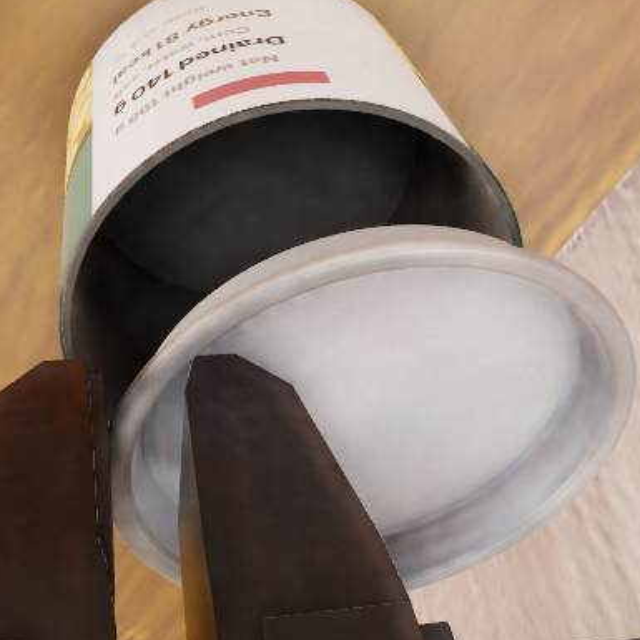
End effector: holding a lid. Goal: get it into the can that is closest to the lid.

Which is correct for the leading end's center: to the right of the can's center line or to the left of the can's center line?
Right
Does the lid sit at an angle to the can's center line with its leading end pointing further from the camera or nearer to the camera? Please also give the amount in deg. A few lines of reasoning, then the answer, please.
Leading end at (366, 400)
10 mm back along its center line: (385, 463)
If it were straight, that would be at (386, 455)
The difference has a component of 8.3 px further from the camera
At about 5.88 px/mm, that's 8.3 / 5.88 = 1.4 mm
Its rear end leans asin(1.4 / 10) = 8° that way, so its leading end points nearer to the camera
Final answer: 8° nearer
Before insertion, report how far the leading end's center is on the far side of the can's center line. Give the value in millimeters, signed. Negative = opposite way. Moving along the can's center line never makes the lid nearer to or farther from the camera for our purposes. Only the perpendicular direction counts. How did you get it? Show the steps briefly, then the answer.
Leading end at (366, 400), can at (303, 313)
Gap along the axis ≈ 13.7 mm
Pushed straight in, it lands at (343, 336)
Its miss has a component of 34.3 px further from the camera
Scale that way ≈ 5.65 px/mm
Offset = 34.3 / 5.65 = 6.1 mm
Final answer: 6.1
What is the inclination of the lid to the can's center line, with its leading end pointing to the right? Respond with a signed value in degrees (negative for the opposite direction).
2
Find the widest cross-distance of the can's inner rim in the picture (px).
453
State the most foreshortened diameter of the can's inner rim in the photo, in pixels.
362
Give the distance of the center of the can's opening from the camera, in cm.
13.9 cm
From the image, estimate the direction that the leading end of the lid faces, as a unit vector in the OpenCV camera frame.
[-0.22, -0.59, 0.78]
